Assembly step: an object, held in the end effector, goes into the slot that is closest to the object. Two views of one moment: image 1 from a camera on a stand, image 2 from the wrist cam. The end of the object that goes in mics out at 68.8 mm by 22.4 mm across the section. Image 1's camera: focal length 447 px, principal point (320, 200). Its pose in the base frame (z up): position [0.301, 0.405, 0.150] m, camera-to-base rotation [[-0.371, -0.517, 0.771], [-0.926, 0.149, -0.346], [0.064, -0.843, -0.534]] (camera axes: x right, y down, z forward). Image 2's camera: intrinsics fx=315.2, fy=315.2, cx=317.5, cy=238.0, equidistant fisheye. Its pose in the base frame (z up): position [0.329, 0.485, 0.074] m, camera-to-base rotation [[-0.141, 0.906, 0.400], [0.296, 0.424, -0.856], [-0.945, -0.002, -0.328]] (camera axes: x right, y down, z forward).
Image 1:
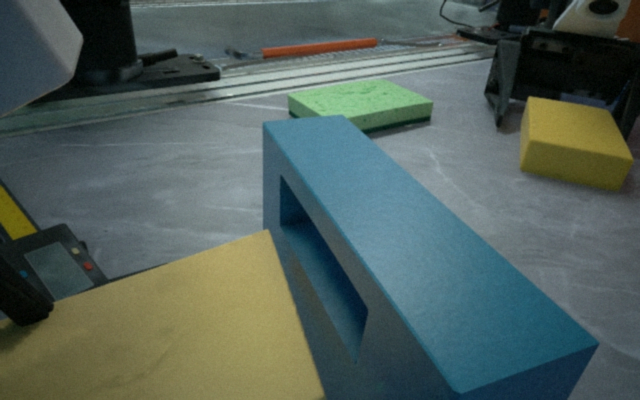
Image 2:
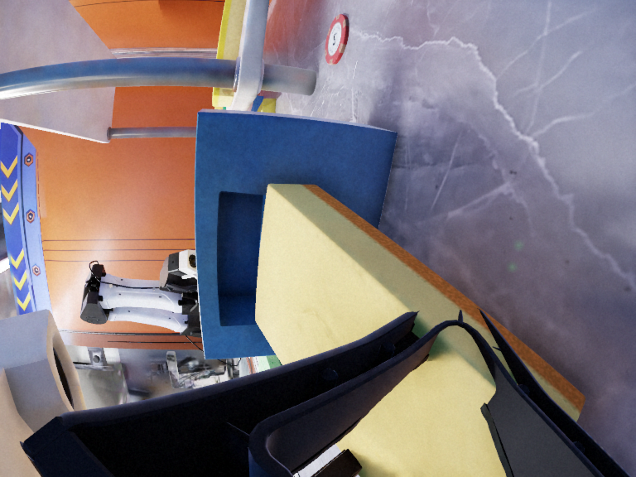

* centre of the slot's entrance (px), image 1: (313, 256)
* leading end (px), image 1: (300, 316)
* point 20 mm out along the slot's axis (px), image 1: (250, 269)
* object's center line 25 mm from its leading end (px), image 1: (221, 345)
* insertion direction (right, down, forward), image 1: [0.93, -0.15, 0.35]
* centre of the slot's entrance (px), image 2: (242, 266)
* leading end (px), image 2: (281, 257)
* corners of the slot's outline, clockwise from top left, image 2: (217, 192), (273, 193), (264, 324), (219, 326)
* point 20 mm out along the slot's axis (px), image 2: (247, 291)
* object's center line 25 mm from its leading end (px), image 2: (310, 292)
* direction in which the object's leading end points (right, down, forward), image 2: [-0.51, -0.48, 0.71]
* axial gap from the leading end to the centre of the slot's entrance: 7 mm
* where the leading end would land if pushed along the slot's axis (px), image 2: (278, 249)
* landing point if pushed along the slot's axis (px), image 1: (320, 311)
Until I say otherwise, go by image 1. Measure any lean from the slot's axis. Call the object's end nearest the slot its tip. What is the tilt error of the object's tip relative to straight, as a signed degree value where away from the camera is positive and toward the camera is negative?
-14°
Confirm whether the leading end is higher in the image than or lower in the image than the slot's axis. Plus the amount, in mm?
17 mm lower
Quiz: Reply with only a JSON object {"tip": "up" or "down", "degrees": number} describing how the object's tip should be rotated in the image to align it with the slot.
{"tip": "down", "degrees": 7}
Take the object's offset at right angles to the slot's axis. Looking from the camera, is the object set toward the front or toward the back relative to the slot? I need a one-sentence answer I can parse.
It is set toward the back.
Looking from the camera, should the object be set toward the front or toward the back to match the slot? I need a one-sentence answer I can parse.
It should be set toward the front.
